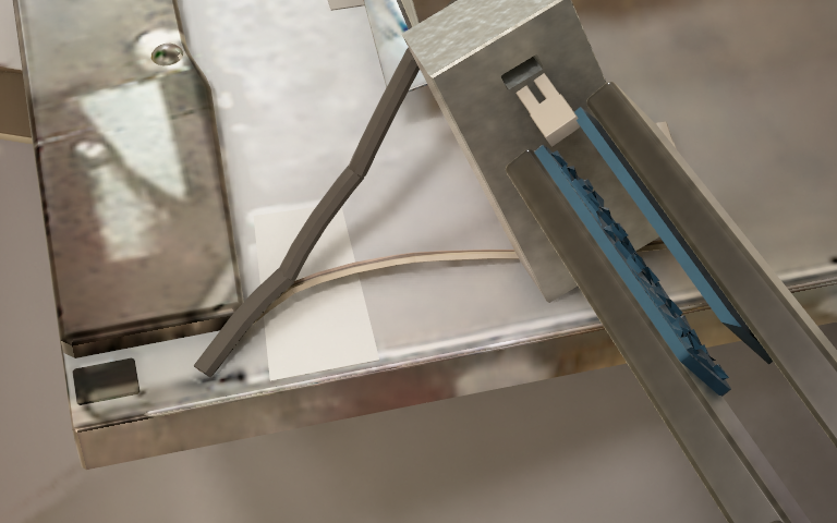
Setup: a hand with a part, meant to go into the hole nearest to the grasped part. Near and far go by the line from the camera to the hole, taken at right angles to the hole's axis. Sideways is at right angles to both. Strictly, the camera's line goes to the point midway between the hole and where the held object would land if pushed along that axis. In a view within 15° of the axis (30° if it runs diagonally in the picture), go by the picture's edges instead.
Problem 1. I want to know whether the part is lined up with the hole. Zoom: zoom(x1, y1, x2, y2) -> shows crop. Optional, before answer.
zoom(460, 20, 610, 170)
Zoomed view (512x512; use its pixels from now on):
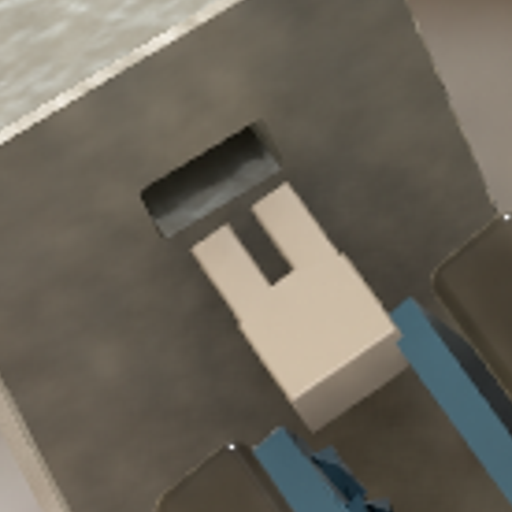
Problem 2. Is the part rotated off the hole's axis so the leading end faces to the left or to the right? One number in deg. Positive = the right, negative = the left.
0
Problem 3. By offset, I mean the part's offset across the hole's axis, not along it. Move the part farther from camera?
No
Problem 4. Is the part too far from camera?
Yes
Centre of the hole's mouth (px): [212, 179]
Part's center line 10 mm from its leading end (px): [329, 345]
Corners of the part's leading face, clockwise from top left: [187, 246], [286, 178], [309, 214], [211, 282]
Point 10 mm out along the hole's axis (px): [295, 294]
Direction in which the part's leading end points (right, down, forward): [-0.38, -0.64, 0.67]
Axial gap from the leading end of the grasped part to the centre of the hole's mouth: 2 mm
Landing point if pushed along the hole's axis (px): [231, 206]
